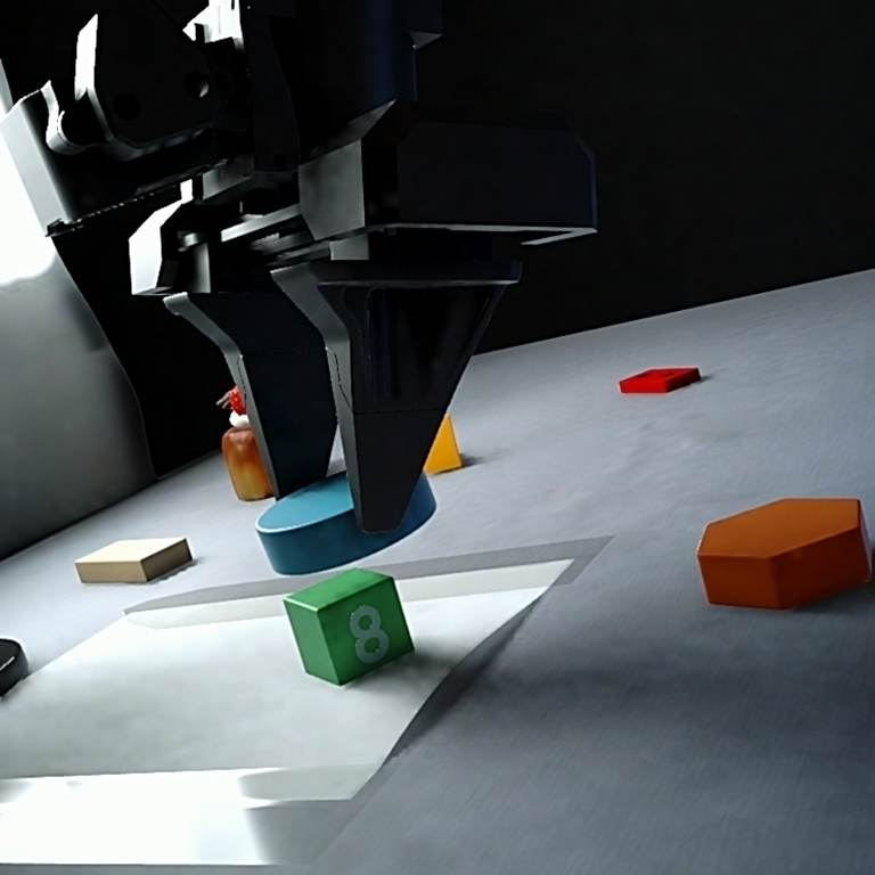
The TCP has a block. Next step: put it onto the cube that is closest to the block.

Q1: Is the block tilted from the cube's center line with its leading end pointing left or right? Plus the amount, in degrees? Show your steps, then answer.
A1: Leading end at (355, 536)
10 mm back along its center line: (343, 505)
If it were straight, that would be at (345, 504)
The difference has a component of 2.7 px left
At about 3.45 px/mm, that's 2.7 / 3.45 = 0.8 mm
Its tail end leans asin(0.8 / 10) = 5° that way, so its leading end points right
=> 5° right
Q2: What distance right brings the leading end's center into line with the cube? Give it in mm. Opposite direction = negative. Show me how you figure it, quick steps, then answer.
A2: Leading end at (355, 536), cube at (336, 587)
Gap along the axis ≈ 16.6 mm
Pushed straight on, it lands at (371, 588)
Its miss has a component of 32.5 px right
Scale that way ≈ 3.35 px/mm
Offset = 32.5 / 3.35 = 9.7 mm
=> -9.7
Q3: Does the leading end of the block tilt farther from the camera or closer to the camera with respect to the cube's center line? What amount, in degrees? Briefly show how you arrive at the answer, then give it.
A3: Leading end at (355, 536)
10 mm back along its center line: (343, 505)
If it were straight, that would be at (345, 504)
The difference has a component of 0.2 px closer to the camera
At about 0.71 px/mm, that's 0.2 / 0.71 = 0.3 mm
Its tail end leans asin(0.3 / 10) = 2° that way, so its leading end points farther from the camera
=> 2° farther
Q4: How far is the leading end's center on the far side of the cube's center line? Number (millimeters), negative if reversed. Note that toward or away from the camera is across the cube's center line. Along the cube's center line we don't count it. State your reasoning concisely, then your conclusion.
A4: Leading end at (355, 536), cube at (336, 587)
Gap along the axis ≈ 16.6 mm
Pushed straight on, it lands at (371, 588)
Its miss has a component of 12.2 px closer to the camera
Scale that way ≈ 0.91 px/mm
Offset = 12.2 / 0.91 = 13.4 mm
=> -13.4
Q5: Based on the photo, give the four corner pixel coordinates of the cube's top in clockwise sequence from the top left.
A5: (280, 598), (355, 565), (395, 575), (316, 610)
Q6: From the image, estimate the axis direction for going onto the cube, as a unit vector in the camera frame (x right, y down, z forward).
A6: [0.27, 0.95, 0.18]
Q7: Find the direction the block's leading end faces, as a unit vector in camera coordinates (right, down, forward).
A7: [0.34, 0.92, 0.21]
